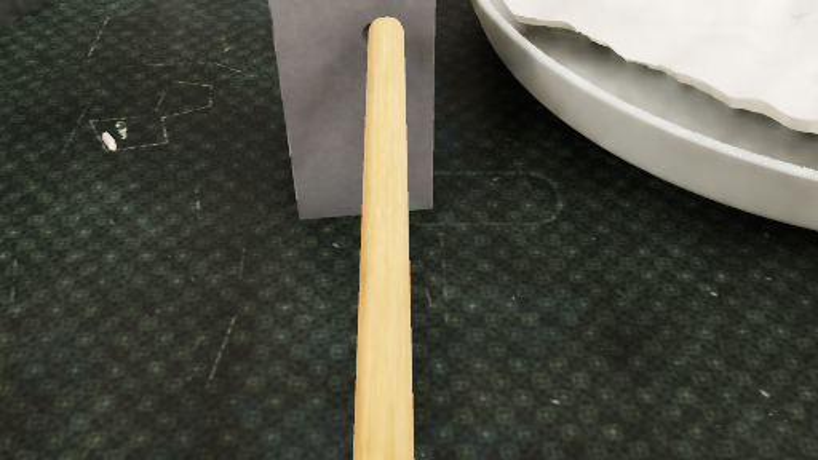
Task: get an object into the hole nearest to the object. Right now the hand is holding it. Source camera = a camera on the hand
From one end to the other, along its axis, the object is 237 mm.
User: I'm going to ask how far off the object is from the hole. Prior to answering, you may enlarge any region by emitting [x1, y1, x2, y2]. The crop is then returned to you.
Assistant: [330, 0, 520, 190]
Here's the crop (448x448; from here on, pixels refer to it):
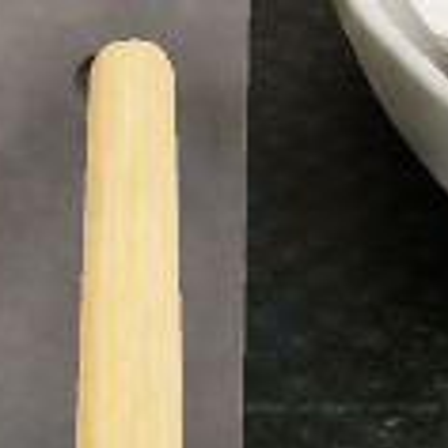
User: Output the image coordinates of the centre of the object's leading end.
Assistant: (132, 67)
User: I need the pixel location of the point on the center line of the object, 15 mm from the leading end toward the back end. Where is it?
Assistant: (131, 220)
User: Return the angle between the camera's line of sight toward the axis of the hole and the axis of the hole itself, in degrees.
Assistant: 32.0°
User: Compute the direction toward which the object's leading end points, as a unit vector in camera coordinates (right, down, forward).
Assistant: [-0.01, -0.77, 0.64]
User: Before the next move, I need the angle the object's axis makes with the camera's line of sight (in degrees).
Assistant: 36.8°
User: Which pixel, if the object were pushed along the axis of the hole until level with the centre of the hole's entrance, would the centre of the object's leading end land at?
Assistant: (125, 30)
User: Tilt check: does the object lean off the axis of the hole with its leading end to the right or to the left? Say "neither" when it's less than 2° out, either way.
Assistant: Right
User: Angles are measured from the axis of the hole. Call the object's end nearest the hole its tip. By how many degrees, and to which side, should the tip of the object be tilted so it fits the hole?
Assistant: 6.2° to the left
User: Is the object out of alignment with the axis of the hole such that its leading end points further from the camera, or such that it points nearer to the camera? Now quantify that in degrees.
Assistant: Nearer, 5.0°
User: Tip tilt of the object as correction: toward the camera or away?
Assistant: As correction, the tip should be tilted 5.0° away from the camera.
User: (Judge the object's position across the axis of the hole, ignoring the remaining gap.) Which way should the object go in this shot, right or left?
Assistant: It should go left.
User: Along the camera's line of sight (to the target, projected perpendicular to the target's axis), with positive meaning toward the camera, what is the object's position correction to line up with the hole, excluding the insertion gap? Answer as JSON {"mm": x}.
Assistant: {"mm": -4}
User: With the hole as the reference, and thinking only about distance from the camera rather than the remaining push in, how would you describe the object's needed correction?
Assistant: Further from the camera
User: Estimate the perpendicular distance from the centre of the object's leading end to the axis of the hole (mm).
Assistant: 4 mm
